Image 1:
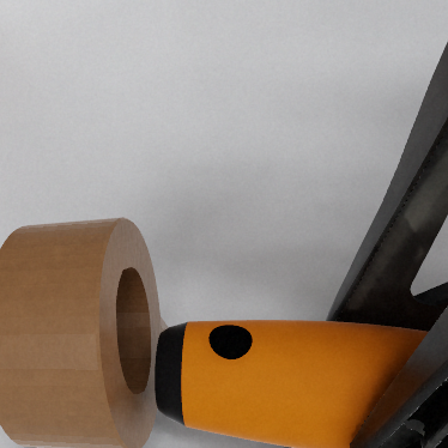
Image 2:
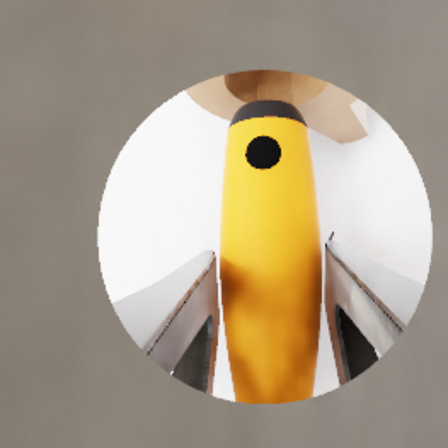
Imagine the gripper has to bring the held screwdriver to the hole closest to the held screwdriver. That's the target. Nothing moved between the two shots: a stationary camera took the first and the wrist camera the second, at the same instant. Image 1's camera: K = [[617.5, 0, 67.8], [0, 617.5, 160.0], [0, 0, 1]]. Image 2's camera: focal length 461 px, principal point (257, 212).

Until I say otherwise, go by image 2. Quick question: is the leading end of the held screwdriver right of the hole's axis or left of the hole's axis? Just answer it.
left
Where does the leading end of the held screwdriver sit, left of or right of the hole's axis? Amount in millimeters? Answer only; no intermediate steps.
left, 3.1 mm
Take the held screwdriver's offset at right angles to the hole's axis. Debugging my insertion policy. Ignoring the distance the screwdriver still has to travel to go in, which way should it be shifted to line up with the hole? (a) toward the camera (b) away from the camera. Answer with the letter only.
a
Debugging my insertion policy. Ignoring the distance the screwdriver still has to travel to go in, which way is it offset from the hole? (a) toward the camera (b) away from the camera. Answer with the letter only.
b
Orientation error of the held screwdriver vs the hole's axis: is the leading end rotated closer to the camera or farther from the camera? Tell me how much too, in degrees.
closer, 6°
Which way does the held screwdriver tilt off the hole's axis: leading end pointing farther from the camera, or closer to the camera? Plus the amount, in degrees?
closer, 6°
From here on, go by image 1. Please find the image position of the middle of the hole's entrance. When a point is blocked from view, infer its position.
(135, 329)
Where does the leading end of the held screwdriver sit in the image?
(160, 370)
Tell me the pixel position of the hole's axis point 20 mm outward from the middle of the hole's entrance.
(225, 327)
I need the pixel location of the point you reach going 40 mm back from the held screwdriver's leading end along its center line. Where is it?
(353, 387)
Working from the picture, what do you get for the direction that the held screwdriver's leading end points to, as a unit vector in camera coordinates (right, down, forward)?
[-0.95, 0.02, 0.31]
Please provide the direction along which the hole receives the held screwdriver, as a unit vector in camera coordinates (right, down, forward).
[-0.93, 0.11, 0.36]
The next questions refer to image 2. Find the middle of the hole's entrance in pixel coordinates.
(277, 78)
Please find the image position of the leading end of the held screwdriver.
(267, 113)
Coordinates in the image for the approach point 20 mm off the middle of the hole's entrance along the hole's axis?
(280, 148)
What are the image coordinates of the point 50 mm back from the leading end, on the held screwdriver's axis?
(271, 298)
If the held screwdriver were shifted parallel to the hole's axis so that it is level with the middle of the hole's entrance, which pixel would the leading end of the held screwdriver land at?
(266, 100)
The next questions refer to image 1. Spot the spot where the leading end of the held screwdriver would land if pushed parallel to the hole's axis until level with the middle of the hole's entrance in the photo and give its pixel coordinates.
(142, 370)
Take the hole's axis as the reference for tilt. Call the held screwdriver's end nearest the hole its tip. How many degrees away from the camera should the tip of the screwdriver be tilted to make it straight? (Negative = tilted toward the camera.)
4°
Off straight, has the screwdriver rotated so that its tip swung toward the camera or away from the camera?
Toward the camera
